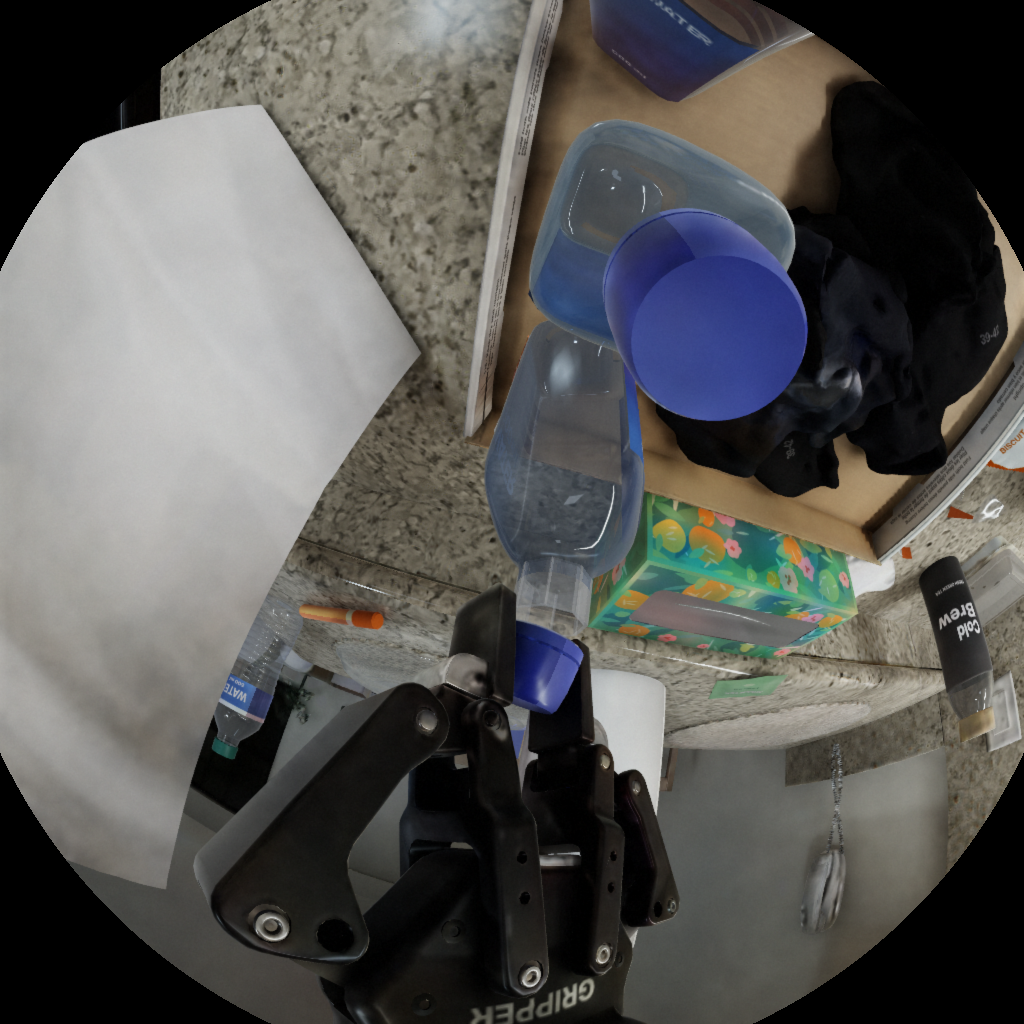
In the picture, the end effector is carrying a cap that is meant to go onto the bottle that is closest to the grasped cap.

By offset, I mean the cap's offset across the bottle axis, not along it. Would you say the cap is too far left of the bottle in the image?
Yes
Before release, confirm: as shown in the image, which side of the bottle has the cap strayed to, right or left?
Left
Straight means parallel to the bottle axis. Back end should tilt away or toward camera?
toward
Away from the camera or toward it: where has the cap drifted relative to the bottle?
Away from it
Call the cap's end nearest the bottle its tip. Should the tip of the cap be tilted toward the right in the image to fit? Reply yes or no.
no
